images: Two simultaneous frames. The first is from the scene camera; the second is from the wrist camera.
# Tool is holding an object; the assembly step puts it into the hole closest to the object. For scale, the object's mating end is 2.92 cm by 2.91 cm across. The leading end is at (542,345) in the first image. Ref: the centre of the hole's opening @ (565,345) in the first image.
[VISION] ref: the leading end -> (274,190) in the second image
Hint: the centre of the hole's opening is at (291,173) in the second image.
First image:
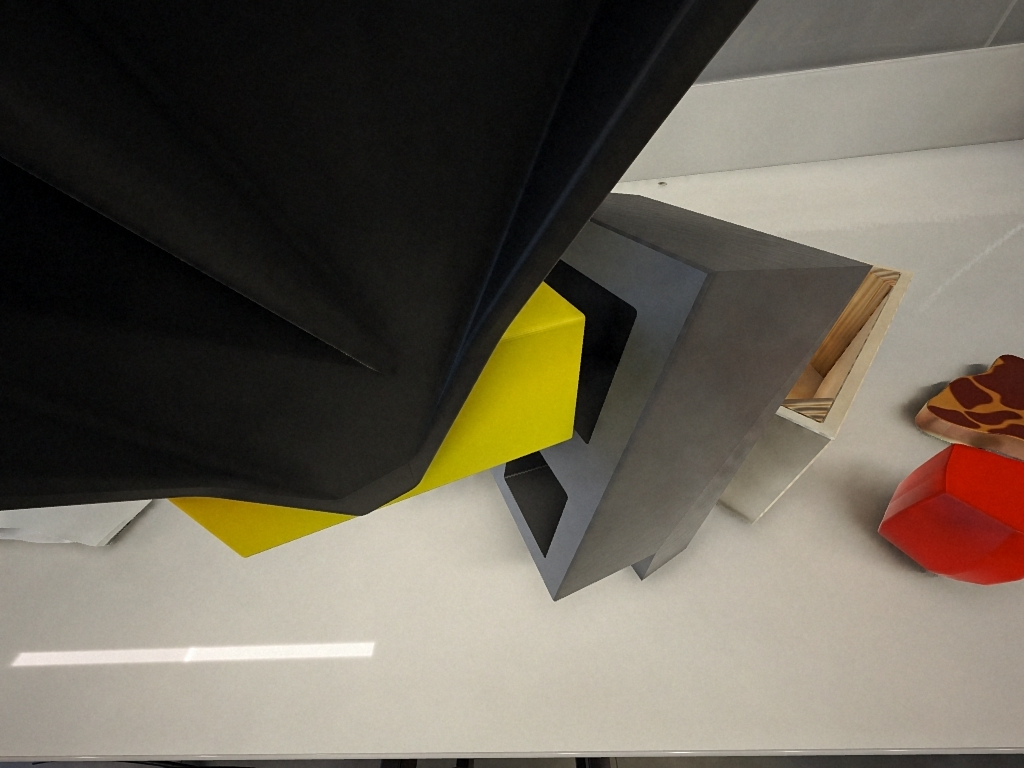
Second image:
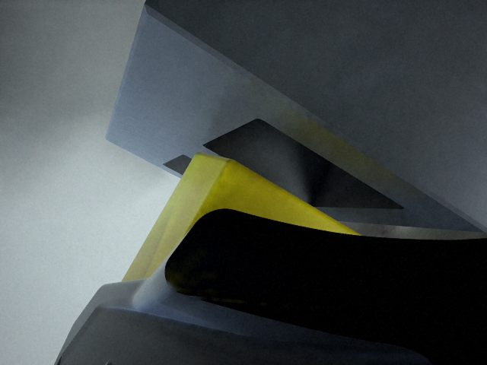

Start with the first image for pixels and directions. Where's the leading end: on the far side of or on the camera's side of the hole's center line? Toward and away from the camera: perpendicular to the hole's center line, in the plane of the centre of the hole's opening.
far side
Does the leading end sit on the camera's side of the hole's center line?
no
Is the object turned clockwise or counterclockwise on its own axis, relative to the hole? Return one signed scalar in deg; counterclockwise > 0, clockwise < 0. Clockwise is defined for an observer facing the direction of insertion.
0
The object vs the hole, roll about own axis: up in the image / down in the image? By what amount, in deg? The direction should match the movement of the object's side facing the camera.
0°
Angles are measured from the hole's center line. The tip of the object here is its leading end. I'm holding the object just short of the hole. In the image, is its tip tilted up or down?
Up
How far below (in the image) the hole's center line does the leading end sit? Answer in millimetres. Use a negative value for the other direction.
-0.5
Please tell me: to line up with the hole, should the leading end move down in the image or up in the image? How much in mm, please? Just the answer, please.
down, 0.5 mm
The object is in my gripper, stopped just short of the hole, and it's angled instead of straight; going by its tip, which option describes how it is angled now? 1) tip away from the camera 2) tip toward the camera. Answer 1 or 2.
2
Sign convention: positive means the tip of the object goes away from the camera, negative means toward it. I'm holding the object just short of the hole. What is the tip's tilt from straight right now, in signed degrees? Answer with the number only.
-7
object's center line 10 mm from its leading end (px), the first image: (498,358)
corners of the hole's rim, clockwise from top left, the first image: (544,248), (638,310), (587,445), (523,364)
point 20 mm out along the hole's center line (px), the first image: (476,356)
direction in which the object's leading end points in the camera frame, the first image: [0.92, -0.28, 0.27]
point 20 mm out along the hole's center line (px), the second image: (249,270)
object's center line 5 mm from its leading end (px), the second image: (262,213)
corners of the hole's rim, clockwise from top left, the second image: (201,145), (258,117), (406,209), (311,206)
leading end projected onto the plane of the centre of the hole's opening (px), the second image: (284,169)
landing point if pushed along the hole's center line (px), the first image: (561,343)
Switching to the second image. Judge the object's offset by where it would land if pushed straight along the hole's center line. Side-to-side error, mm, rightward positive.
-1.6 mm
